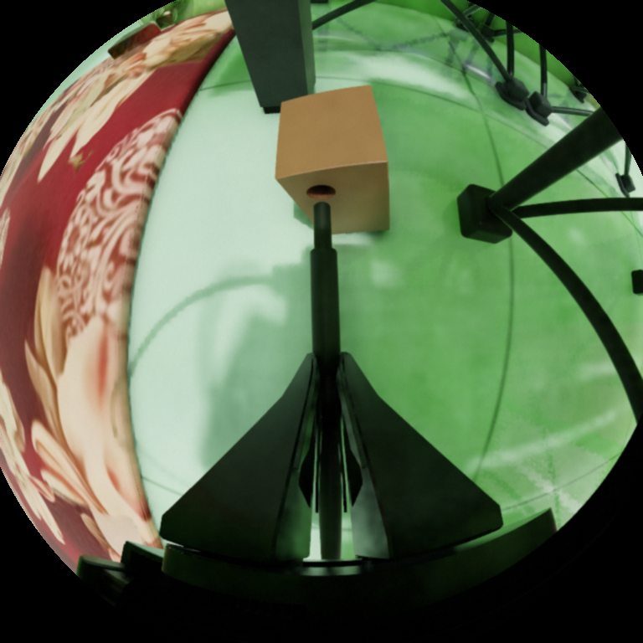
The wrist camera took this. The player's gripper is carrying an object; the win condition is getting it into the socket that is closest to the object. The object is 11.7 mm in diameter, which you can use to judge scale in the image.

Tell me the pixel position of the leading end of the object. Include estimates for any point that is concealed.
x=321, y=205

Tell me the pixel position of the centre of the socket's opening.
x=321, y=192

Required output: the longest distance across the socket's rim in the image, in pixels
29 px

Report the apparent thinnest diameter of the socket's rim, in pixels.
14 px

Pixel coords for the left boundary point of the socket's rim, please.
x=306, y=193

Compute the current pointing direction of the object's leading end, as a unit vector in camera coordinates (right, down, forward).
[-0.03, -1.00, 0.04]

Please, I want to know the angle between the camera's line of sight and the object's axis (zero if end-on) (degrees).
60.2°

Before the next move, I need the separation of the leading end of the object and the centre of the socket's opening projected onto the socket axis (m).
0.0038 m

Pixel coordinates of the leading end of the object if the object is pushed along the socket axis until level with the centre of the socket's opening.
x=321, y=198

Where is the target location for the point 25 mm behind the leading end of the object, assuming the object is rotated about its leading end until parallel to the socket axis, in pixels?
x=323, y=256

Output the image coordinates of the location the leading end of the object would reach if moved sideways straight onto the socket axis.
x=321, y=199

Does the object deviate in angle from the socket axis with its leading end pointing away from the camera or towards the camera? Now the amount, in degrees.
Away, 1.8°

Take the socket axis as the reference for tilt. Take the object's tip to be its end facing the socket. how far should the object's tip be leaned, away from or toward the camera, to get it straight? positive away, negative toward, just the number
-1.8°

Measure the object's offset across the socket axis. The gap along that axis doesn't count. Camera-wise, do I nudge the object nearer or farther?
nearer
